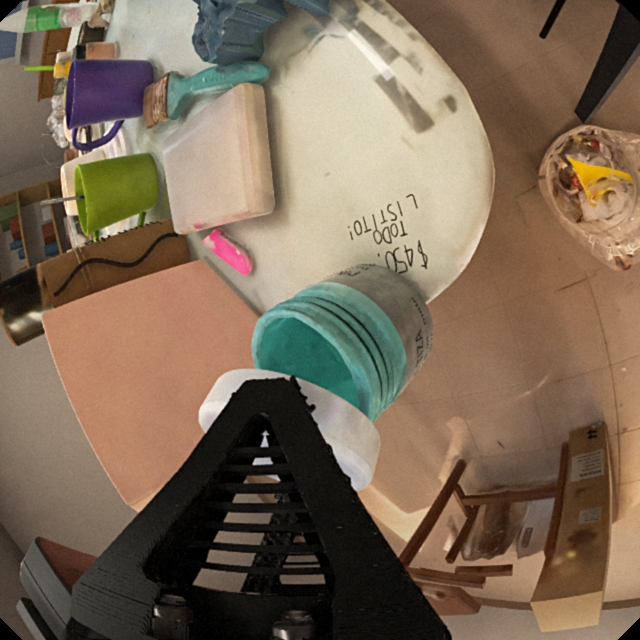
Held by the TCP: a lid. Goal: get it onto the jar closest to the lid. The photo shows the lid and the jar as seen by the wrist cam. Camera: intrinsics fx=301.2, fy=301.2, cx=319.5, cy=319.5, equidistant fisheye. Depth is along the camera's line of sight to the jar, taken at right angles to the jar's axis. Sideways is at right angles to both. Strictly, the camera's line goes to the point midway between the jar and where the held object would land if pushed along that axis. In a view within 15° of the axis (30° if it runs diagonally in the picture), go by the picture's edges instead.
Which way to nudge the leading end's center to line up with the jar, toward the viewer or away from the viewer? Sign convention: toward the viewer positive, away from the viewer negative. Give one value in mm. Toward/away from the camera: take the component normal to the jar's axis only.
-0.6
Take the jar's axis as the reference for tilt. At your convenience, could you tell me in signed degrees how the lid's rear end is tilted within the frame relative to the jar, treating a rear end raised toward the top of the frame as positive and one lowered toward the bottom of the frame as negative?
-25°
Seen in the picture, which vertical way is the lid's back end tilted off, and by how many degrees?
Down, 25°
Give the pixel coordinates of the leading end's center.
(294, 424)
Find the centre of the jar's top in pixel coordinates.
(301, 381)
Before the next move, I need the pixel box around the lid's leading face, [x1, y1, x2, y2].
[216, 368, 380, 461]
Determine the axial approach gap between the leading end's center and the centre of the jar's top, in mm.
16.5
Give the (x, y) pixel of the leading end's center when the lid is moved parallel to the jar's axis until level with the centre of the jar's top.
(319, 402)
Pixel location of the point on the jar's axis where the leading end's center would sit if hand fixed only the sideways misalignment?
(274, 402)
